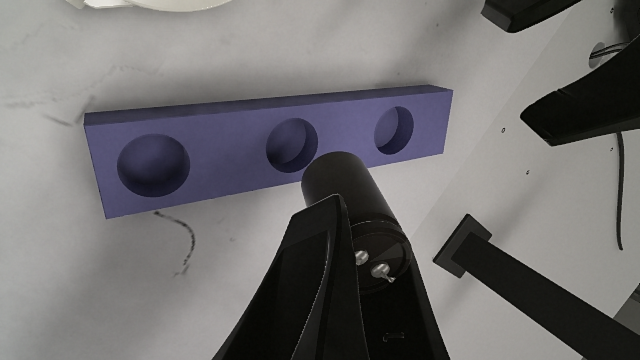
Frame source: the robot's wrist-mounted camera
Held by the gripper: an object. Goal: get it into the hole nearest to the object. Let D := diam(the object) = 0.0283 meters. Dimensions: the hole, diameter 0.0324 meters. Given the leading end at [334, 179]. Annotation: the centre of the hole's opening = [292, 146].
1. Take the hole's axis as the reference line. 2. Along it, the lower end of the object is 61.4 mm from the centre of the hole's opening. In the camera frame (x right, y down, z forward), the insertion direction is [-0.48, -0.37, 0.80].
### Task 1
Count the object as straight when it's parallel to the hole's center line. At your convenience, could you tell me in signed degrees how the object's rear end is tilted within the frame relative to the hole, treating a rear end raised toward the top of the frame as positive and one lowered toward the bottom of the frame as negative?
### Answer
-9°
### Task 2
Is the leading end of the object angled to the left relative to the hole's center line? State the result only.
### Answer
No
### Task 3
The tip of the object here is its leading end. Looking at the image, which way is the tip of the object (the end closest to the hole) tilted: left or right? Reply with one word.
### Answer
right
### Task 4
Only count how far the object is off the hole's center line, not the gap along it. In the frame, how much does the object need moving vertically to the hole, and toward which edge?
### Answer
5.9 mm, toward the bottom edge
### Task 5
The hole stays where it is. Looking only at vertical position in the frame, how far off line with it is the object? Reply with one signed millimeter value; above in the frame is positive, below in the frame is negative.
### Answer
+5.9 mm
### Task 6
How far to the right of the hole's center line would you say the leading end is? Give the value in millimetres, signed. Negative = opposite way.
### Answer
-9.1
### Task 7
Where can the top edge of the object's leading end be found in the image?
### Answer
[335, 149]
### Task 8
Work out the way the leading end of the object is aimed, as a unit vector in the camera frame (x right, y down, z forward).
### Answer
[-0.20, -0.54, 0.82]
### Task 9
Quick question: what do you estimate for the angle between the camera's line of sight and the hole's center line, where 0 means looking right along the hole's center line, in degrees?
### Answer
31
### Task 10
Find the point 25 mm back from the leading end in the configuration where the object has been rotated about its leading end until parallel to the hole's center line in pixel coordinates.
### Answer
[368, 204]
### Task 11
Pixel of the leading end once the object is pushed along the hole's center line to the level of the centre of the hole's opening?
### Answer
[277, 138]
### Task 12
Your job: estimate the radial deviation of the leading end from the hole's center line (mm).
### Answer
10.9
